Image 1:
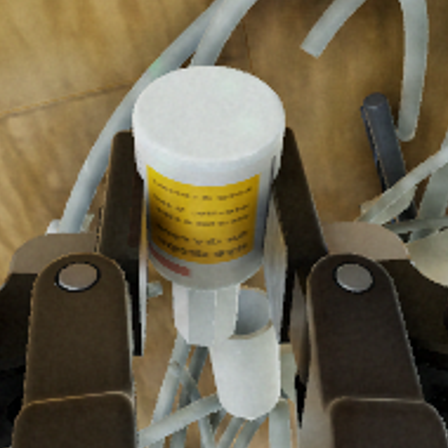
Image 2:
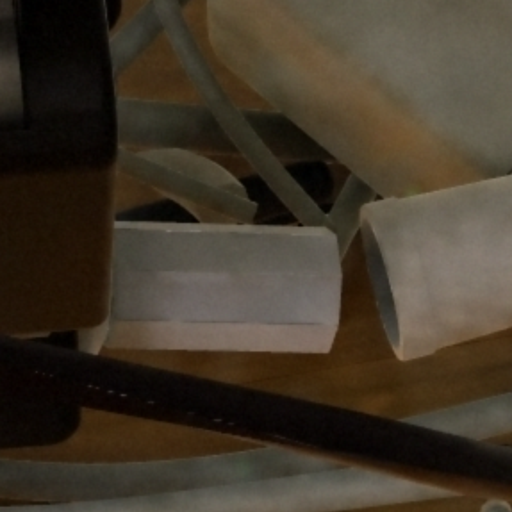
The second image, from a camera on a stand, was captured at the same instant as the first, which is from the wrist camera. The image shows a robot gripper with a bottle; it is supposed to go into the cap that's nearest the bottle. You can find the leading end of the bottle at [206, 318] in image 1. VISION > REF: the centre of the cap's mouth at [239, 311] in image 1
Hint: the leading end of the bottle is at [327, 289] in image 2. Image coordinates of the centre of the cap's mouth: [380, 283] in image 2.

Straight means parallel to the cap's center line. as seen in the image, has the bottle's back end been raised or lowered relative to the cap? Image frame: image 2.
it's been raised.
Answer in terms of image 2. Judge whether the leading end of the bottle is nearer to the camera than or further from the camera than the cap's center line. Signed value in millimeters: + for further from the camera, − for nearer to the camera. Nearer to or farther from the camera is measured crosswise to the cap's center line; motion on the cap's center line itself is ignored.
-12
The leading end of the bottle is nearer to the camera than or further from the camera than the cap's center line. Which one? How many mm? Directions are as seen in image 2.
12 mm nearer
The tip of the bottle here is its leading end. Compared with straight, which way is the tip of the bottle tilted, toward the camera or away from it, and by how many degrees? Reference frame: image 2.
Away from the camera, 7°
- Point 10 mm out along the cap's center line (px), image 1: [236, 280]
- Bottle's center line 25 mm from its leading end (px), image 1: [207, 253]
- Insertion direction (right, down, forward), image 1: [0.10, 0.88, 0.46]
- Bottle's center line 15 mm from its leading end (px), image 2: [201, 286]
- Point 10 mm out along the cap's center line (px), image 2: [300, 304]
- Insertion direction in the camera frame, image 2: [0.96, -0.25, 0.15]
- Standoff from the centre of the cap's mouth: 8 mm
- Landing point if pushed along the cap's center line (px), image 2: [391, 273]
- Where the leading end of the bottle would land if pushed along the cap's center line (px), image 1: [209, 343]
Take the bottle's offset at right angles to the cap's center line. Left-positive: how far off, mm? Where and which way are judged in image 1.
8 mm
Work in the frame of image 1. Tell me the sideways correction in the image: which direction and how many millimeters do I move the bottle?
Right, 8 mm
